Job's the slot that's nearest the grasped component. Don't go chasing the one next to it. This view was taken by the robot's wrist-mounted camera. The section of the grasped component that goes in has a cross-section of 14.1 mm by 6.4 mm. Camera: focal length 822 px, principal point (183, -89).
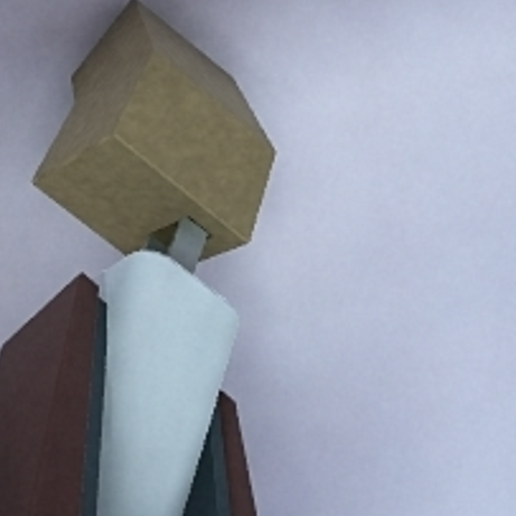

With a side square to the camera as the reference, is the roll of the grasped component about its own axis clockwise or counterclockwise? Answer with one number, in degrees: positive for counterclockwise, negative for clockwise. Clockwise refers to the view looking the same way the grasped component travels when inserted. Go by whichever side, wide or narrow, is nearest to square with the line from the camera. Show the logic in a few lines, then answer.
Across its leading end, its midline runs from (165, 226) to (189, 244)
Square to the camera, that would run from (163, 228) to (192, 241)
So it's rolled about 22° clockwise
Answer: -22

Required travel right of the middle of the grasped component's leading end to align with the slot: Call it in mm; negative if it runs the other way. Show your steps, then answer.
Leading end at (177, 235), slot at (179, 235)
Gap along the axis ≈ 1.3 mm
Pushed straight in, it lands at (179, 230)
Its miss has a component of 1.9 px left
Scale that way ≈ 4.84 px/mm
Offset = 1.9 / 4.84 = 0.4 mm
Answer: 0.4

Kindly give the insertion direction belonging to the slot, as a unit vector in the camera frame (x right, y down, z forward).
[0.32, -0.57, 0.75]

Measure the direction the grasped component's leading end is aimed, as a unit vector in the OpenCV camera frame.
[0.33, -0.53, 0.78]

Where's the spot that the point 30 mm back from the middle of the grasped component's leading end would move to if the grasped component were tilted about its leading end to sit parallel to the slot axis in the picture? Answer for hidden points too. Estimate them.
(123, 381)
